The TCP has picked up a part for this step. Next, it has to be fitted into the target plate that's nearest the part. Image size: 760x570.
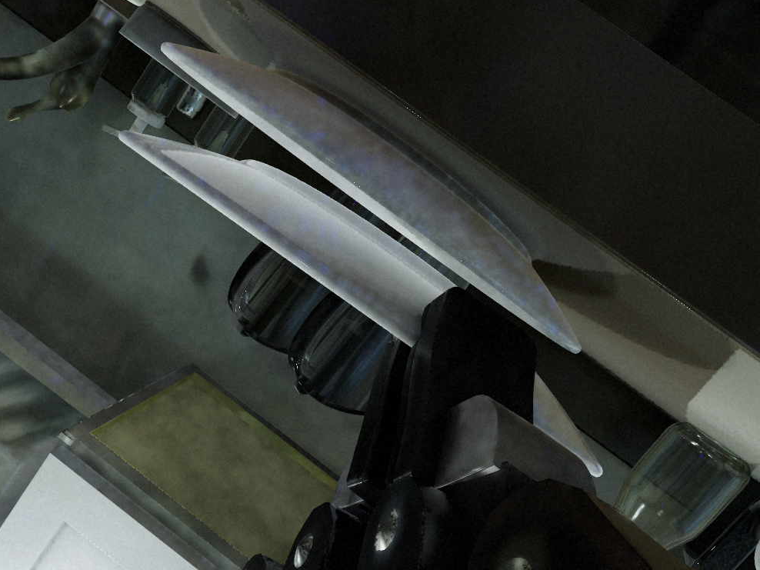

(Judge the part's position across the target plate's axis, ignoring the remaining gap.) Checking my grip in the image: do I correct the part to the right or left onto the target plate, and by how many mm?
Left, 16.4 mm
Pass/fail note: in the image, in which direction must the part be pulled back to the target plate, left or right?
Left
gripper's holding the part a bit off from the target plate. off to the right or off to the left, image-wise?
to the right
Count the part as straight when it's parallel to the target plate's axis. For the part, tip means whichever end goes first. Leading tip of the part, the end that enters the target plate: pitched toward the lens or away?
Away
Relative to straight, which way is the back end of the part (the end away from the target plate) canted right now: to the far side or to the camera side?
Camera side
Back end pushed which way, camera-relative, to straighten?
Away from the camera.
